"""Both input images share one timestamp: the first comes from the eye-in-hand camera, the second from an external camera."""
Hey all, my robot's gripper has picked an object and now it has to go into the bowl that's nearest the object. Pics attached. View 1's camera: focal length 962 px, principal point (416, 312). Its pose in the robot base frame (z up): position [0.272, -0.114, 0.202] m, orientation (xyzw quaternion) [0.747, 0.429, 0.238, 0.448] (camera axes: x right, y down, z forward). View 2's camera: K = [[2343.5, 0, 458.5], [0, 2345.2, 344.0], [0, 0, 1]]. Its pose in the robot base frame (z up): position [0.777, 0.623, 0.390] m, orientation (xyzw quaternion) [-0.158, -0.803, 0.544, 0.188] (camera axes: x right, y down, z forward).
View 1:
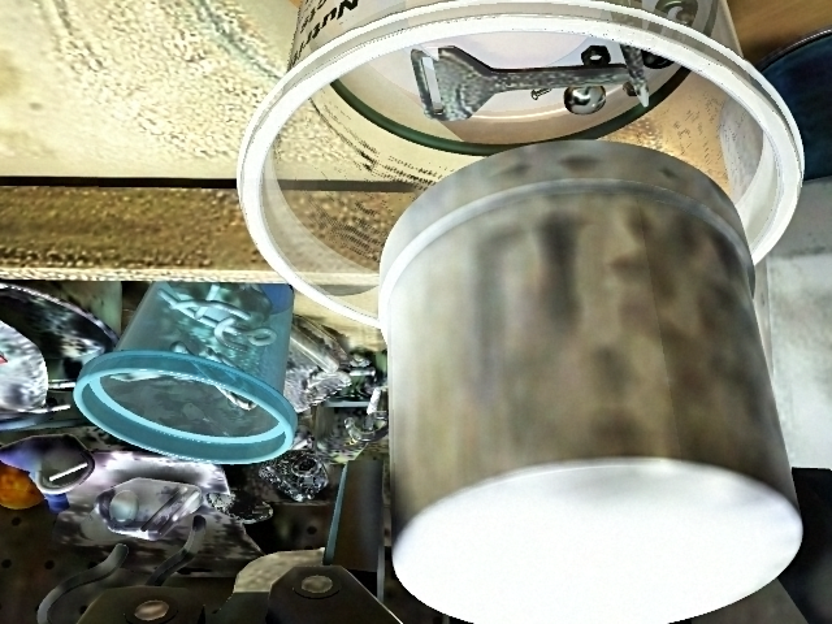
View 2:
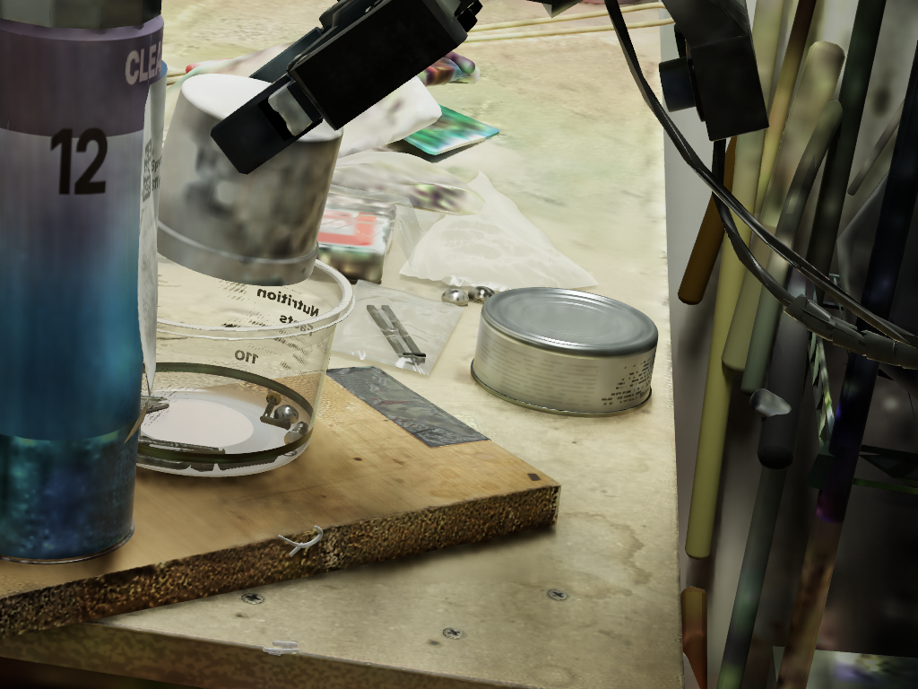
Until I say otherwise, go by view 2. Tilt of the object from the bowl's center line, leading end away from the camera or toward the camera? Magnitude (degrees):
away, 3°
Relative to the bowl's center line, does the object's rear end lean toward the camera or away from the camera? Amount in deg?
toward, 3°
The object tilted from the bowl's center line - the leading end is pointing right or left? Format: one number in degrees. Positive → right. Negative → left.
-9
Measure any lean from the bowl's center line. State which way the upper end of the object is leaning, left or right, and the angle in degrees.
Right, 9 degrees
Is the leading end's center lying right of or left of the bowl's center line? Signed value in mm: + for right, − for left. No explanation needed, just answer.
5.5
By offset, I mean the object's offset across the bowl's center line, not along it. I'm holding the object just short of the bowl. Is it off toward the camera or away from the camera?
It's off toward the camera.
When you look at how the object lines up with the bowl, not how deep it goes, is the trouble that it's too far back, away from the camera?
No
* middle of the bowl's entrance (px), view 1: (509, 221)
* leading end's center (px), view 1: (559, 276)
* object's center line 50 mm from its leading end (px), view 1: (589, 510)
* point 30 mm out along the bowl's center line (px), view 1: (512, 348)
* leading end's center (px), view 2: (225, 245)
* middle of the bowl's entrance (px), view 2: (207, 278)
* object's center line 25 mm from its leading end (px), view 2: (241, 187)
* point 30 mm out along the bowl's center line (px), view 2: (215, 206)
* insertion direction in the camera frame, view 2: [-0.13, 0.93, 0.34]
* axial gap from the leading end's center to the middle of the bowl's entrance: 17.5 mm
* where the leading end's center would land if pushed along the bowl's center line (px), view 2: (221, 288)
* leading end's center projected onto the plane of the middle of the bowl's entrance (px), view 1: (555, 203)
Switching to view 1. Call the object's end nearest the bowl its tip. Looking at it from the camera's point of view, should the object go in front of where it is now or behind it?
behind
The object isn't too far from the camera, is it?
No, it isn't.
